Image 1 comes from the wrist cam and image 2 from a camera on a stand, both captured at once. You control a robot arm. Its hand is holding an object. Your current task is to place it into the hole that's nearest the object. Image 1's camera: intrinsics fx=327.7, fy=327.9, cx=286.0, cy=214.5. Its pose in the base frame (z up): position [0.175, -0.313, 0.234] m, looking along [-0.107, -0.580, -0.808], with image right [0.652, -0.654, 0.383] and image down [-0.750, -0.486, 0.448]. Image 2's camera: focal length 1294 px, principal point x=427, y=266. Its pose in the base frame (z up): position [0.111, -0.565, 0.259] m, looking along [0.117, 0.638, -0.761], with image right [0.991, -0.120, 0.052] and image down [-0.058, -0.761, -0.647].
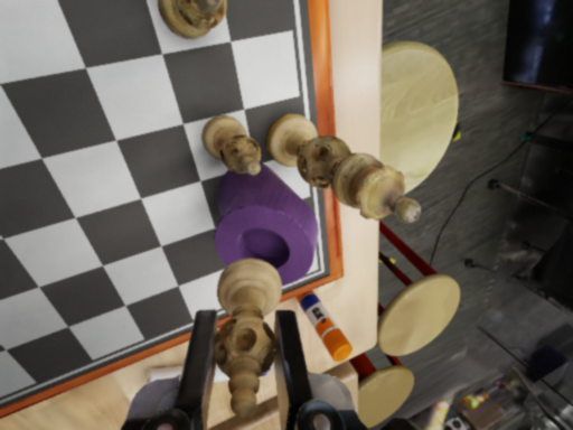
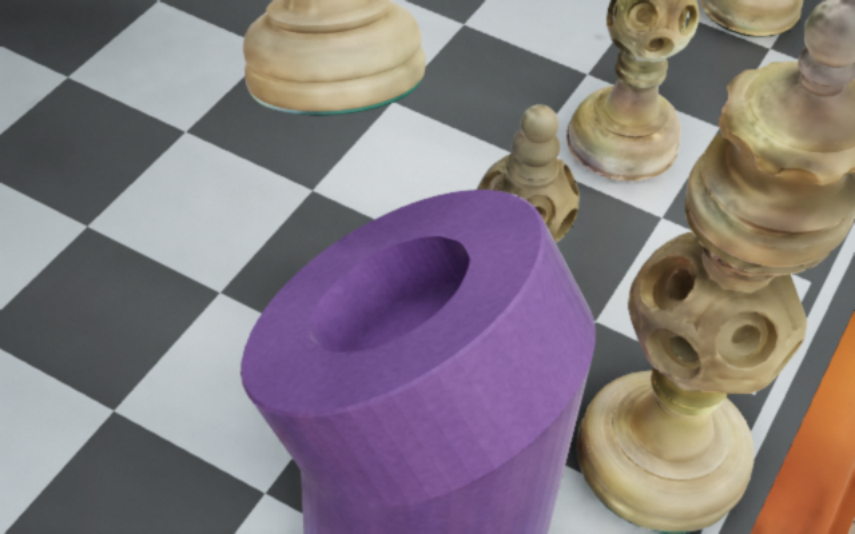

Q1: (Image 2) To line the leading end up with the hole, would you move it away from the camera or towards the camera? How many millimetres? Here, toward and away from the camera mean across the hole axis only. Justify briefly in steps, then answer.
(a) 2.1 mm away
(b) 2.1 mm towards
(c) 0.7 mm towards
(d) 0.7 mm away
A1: Image 2: leading end at x=337, y=82, hole at x=387, y=292
Image 1: leading end at x=250, y=283, hole at x=262, y=249
Let g be the gap along the axis, d the offset away from image 2's camera, and s the offset to the right in image 2
s ≈ 10.9 mm
In image 2 it looks 33.4 mm out along the axis: 0.88 g + 0.47 d - 0.01 s = 33.4
In image 1 it looks 0.5 mm across the axis (right is positive): -0.97 d + 0.23 s = 0.5
Solving: g = 37.0 mm, d = 2.1 mm
Answer: b
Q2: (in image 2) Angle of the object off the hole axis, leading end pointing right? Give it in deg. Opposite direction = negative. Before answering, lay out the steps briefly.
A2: Leading end at x=337, y=82
10 mm back along its center line: x=330, y=23
If it were straight, that would be at x=307, y=30
The difference has a component of 23.1 px right
At about 6.29 px/mm, that's 23.1 / 6.29 = 3.7 mm
Its back end leans asin(3.7 / 10) = 22° that way, so its leading end points left
Answer: -22
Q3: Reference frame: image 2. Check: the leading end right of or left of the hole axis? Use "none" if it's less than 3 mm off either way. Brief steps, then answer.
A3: Leading end at x=337, y=82, hole at x=387, y=292
Gap along the axis ≈ 36.9 mm
Pushed straight in, it lands at x=438, y=256
Its miss has a component of 62.2 px right
Scale that way ≈ 5.71 px/mm
Offset = 62.2 / 5.71 = 10.9 mm
Answer: Right
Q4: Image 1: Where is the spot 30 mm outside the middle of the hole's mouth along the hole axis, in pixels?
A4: x=247, y=287
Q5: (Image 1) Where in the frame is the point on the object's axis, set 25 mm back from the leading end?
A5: x=247, y=316
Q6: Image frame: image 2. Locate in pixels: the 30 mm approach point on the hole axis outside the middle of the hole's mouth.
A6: x=302, y=154
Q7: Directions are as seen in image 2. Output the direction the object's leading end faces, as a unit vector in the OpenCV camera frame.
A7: [0.08, 0.87, 0.49]
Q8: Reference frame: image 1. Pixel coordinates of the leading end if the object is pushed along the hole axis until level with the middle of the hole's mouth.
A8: x=269, y=236
